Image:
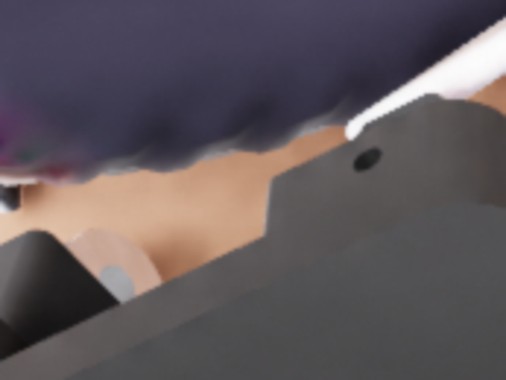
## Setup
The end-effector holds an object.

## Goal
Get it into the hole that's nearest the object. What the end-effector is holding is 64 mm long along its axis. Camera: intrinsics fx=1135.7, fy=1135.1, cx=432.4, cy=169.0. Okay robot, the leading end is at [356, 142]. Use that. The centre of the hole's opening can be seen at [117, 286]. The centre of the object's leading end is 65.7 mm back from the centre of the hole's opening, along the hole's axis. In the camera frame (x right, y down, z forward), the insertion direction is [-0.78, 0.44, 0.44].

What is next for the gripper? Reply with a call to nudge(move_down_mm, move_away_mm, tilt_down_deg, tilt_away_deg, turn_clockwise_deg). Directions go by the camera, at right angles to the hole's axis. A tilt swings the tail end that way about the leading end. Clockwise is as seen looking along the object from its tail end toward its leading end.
nudge(0.1, 3.0, 2, -4, 0)

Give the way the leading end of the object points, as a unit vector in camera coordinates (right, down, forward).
[-0.79, 0.49, 0.38]

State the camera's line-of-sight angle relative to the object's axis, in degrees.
65°

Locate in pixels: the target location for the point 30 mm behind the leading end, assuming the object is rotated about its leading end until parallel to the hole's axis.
[496, 59]

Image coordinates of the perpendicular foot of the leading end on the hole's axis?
[364, 138]

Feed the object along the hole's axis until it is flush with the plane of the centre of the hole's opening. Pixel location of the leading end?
[108, 291]
